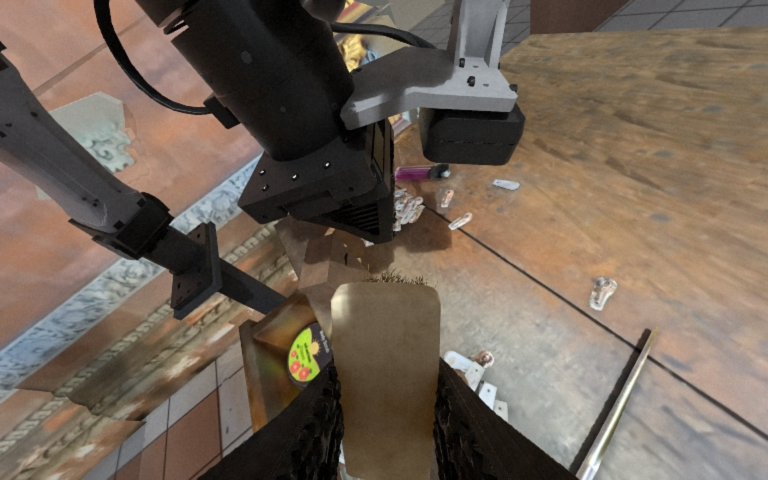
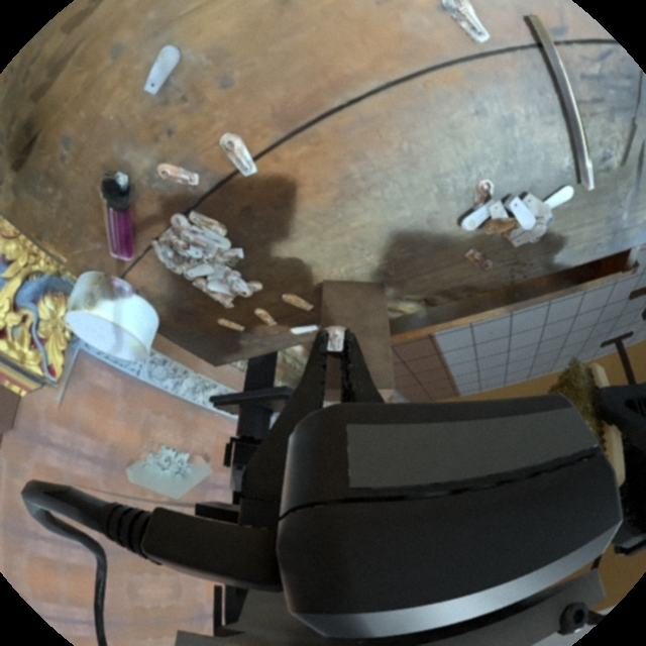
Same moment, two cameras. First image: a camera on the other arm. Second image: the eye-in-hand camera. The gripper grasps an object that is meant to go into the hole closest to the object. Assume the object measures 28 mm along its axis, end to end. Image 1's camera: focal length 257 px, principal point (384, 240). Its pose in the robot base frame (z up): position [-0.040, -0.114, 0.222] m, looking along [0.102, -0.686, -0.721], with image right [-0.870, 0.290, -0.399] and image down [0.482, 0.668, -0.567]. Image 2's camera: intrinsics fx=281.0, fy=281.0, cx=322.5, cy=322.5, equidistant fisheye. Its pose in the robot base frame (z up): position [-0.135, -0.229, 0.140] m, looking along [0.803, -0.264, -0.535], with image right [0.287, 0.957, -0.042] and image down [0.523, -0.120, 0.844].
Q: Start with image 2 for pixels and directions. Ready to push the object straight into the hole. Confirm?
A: No. Tilt the object's tail end 5° away from the camera, pivoting on its leading end. Move the object 2.4 mm right and 9.3 mm away from the camera. Then guide it straight in.
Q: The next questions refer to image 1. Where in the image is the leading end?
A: (365, 242)
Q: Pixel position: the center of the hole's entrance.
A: (345, 258)
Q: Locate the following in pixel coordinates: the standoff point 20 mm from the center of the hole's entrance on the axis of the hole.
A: (365, 252)
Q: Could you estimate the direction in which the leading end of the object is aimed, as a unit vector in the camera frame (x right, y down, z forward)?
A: [-0.88, 0.31, 0.36]
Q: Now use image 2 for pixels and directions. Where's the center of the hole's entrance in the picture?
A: (337, 354)
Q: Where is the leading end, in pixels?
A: (334, 350)
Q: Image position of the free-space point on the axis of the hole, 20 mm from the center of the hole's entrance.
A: (339, 339)
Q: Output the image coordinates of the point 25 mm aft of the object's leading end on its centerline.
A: (336, 330)
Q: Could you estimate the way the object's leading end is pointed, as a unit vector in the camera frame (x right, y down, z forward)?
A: [0.00, 0.46, 0.89]
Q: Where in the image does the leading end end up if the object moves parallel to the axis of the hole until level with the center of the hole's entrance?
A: (332, 367)
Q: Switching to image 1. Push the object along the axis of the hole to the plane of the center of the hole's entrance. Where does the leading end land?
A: (340, 249)
